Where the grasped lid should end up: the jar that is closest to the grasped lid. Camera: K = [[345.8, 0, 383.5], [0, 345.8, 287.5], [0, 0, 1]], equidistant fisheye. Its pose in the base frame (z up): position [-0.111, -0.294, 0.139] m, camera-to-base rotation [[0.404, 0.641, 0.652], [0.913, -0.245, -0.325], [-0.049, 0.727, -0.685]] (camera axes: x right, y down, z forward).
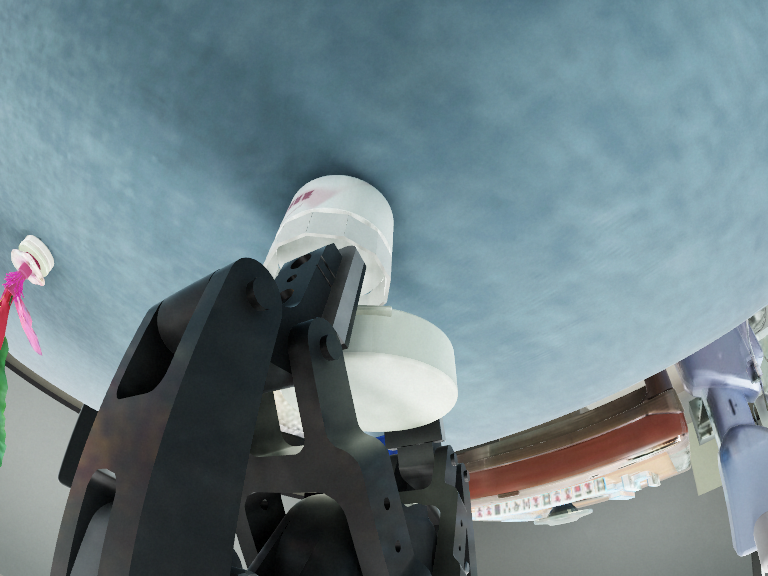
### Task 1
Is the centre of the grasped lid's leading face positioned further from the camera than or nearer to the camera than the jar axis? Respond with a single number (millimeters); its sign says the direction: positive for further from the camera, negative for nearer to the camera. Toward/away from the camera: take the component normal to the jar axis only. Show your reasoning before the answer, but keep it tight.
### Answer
Leading end at (370, 358), jar at (325, 284)
Gap along the axis ≈ 33.9 mm
Pushed straight on, it lands at (377, 283)
Its miss has a component of 8.9 px nearer to the camera
Scale that way ≈ 1.75 px/mm
Offset = 8.9 / 1.75 = 5.1 mm
Answer: -5.1

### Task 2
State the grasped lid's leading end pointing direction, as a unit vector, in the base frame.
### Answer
[0.00, -0.02, -1.00]

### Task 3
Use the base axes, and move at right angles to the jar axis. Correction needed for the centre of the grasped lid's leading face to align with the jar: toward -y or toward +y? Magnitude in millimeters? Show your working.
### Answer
Move to the right ≈ -20.2 mm, along [0.56, 0.83, 0.00]
Move further from the camera ≈ 5.1 mm, along [0.83, -0.56, 0.00]
y: -20.2 × 0.83 + 5.1 × -0.56 = -19.6 mm
Answer: 19.6 mm -y

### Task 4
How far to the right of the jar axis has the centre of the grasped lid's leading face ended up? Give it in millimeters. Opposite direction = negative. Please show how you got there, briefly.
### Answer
Leading end at (370, 358), jar at (325, 284)
Gap along the axis ≈ 33.9 mm
Pushed straight on, it lands at (377, 283)
Its miss has a component of 51.3 px to the right
Scale that way ≈ 2.54 px/mm
Offset = 51.3 / 2.54 = 20.2 mm
Answer: +20.2

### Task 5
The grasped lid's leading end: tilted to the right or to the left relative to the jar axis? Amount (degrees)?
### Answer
1° left

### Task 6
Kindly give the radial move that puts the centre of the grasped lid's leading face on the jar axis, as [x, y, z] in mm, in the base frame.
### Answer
[-7.1, -19.5, 0.0]

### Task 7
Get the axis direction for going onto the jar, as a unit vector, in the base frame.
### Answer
[0.00, 0.00, -1.00]
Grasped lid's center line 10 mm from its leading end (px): (369, 385)
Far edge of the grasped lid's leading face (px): (360, 393)
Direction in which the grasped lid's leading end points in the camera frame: [0.03, -0.72, 0.69]
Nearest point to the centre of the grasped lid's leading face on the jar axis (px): (309, 357)
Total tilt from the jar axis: 1°
